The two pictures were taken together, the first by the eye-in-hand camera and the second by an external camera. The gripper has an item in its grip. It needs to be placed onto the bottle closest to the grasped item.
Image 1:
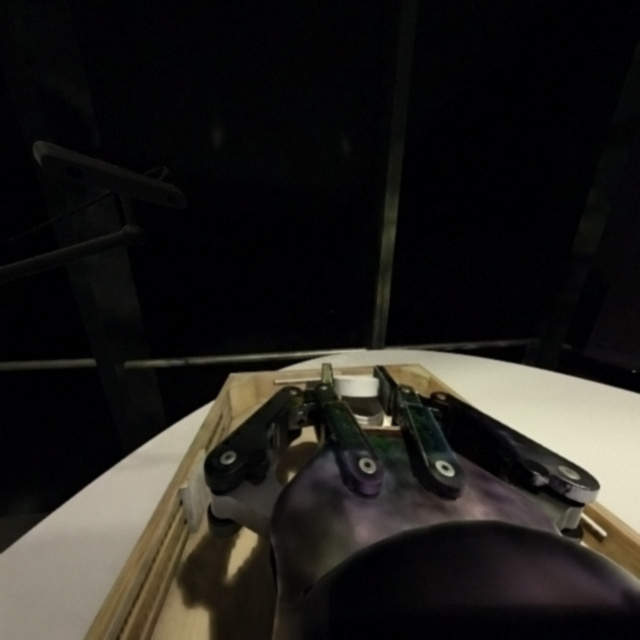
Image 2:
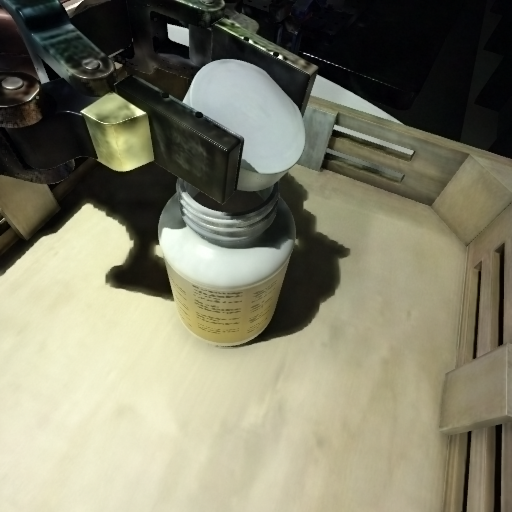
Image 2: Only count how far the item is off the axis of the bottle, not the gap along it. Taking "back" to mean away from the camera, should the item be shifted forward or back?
forward
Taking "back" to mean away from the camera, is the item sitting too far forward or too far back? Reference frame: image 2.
too far back
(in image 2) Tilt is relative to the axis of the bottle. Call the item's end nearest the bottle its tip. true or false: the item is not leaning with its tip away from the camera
false
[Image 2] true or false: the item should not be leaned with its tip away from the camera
true
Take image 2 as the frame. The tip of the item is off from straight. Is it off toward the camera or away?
away
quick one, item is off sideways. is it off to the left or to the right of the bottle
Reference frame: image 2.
to the right
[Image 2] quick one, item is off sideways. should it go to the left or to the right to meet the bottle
to the left
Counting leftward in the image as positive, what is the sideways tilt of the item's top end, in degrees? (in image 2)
-23°
